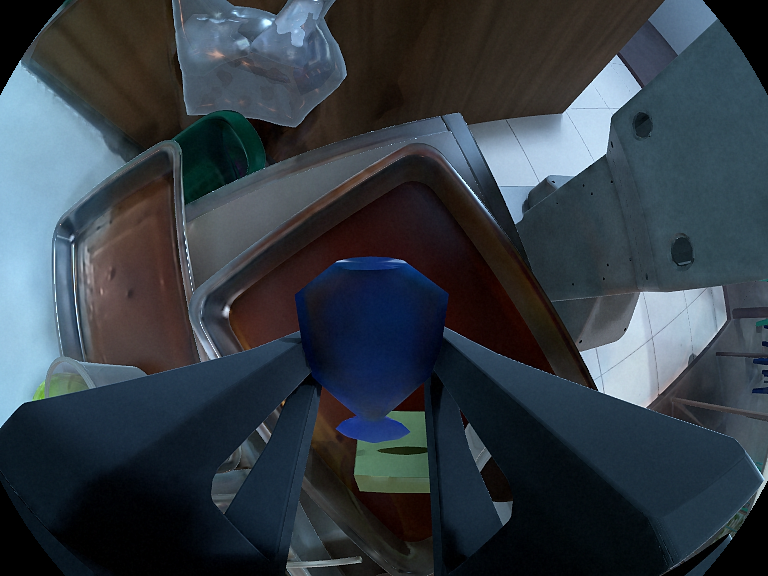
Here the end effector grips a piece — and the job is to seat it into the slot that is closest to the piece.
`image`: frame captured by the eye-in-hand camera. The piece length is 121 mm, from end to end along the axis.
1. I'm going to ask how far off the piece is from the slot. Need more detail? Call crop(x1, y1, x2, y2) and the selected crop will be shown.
crop(220, 240, 520, 540)
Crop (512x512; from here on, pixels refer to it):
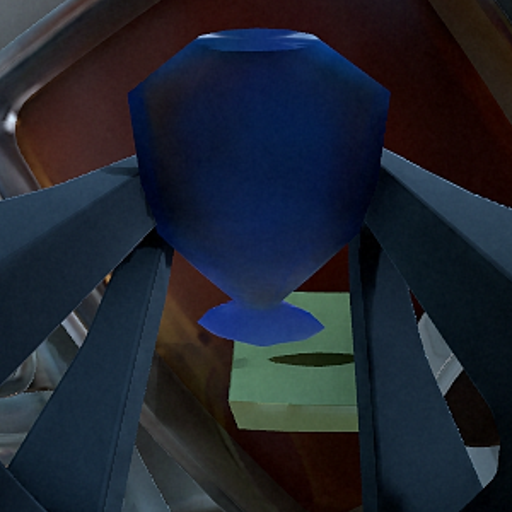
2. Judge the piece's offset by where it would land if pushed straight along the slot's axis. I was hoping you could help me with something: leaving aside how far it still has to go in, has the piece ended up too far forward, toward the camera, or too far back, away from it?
forward
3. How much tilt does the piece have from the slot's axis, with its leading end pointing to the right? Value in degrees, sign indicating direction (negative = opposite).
-2
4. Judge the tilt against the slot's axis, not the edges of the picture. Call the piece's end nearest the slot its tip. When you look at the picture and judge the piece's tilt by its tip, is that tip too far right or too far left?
The tip is too far left.
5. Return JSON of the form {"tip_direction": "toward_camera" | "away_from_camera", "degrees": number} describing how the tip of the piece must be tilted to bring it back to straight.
{"tip_direction": "toward_camera", "degrees": 9}
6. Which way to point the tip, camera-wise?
Toward the camera.
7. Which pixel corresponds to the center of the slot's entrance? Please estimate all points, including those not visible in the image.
[318, 359]
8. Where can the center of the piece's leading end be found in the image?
[261, 341]
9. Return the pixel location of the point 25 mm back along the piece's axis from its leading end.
[261, 322]
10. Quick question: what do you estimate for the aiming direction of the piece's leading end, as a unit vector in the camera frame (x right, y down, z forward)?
[-0.03, 0.66, 0.76]
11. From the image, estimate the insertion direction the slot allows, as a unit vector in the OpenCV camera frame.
[0.00, 0.77, 0.64]
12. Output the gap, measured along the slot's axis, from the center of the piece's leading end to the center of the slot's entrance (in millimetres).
28.5 mm
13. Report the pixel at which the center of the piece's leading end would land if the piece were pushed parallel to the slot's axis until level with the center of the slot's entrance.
[264, 369]
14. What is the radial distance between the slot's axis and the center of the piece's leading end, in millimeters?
19.2 mm
